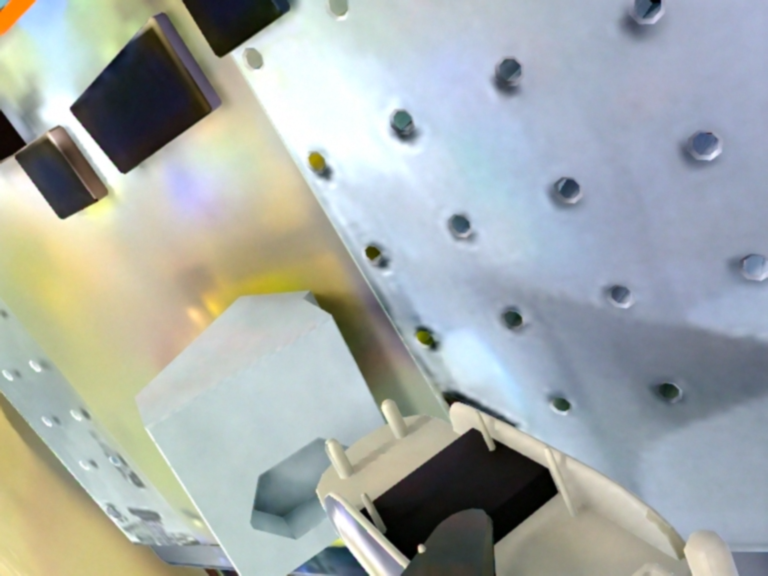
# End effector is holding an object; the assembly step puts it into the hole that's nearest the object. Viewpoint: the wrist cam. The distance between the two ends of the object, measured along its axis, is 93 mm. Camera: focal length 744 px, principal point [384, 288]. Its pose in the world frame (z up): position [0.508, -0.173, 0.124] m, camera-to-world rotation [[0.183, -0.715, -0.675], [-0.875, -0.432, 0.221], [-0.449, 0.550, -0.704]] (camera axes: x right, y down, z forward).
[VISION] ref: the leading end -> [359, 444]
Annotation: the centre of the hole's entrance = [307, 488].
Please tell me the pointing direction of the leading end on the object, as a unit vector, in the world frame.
[-0.59, 0.64, -0.50]
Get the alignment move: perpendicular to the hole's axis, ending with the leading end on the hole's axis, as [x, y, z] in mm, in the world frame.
[-12.8, -2.1, 11.1]
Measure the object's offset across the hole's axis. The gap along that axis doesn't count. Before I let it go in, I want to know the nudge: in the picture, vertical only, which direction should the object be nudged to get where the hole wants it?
Down
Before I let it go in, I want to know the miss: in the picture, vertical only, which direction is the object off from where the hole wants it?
Up
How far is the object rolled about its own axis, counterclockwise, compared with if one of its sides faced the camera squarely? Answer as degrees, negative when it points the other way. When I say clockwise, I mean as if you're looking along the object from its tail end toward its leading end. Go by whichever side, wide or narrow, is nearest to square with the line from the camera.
-21
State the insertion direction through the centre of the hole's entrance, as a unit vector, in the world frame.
[-0.57, 0.61, -0.54]
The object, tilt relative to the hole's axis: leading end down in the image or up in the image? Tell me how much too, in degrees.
down, 1°
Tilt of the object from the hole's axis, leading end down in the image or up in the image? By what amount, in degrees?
down, 1°
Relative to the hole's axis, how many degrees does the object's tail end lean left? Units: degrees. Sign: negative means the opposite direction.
-3
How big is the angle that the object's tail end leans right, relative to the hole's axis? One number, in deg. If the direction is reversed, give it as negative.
+3
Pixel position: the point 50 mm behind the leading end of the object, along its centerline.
[500, 553]
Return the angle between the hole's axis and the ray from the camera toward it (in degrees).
30°
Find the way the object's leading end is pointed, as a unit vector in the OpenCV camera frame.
[-0.44, -0.13, 0.89]
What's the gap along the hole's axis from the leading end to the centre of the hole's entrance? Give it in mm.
17.3 mm
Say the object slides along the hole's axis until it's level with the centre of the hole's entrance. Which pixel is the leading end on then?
[331, 417]
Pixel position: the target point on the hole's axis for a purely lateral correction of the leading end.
[332, 522]
